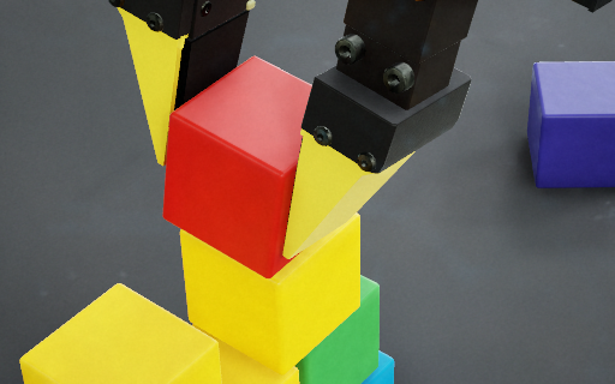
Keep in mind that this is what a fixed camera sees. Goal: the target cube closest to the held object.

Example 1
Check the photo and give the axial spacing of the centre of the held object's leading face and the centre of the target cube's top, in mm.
5 mm
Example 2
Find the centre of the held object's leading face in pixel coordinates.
(254, 216)
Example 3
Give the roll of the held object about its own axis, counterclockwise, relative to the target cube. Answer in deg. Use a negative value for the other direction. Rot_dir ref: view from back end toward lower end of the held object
3.6
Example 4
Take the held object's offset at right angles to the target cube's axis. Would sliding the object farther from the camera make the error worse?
No
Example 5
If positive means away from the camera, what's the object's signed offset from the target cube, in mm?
-4 mm
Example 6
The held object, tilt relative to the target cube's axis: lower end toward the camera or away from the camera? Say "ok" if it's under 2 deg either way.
ok
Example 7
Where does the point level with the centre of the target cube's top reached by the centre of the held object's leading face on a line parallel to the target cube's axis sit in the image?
(256, 235)
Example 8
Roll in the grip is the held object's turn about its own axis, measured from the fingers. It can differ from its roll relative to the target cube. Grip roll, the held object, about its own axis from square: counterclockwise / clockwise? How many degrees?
counterclockwise, 1.9 deg
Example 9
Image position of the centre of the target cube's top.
(270, 221)
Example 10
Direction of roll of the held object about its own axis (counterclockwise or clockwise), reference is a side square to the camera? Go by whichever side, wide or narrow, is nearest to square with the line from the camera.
clockwise
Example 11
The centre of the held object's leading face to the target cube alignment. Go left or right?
right
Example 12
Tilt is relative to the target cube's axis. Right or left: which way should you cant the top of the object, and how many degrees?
Left, 7.7 degrees
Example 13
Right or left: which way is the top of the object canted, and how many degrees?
Right, 7.7 degrees
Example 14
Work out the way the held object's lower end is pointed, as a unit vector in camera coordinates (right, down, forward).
[-0.11, 0.76, 0.64]
